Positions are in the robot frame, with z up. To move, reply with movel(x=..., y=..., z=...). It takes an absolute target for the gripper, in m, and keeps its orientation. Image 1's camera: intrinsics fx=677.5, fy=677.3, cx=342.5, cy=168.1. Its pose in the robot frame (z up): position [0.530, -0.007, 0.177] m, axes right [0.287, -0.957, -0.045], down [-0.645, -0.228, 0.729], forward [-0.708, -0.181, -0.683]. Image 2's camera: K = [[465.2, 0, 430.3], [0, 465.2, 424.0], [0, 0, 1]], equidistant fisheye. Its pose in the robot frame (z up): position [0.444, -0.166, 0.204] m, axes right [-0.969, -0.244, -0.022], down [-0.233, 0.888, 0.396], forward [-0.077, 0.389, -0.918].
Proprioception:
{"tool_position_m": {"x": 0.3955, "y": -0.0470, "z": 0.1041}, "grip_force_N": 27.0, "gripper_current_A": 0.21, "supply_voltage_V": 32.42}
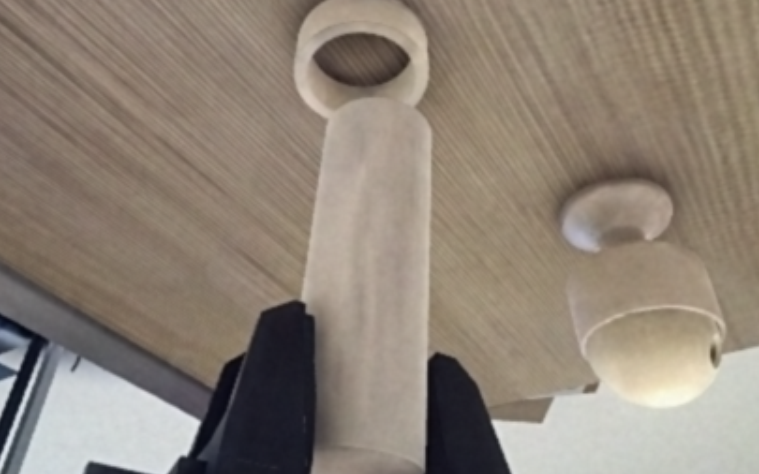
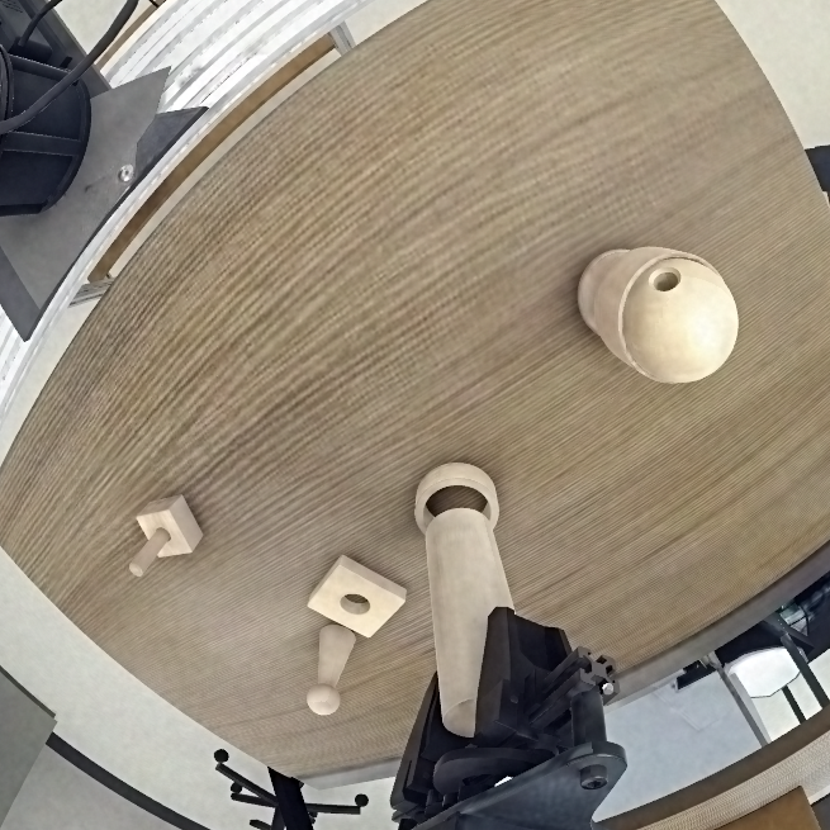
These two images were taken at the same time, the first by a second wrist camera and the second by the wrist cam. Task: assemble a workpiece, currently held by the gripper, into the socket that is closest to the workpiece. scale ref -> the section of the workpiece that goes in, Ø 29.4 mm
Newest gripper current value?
0.21 A
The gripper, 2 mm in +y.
movel(x=0.3955, y=-0.0450, z=0.1041)
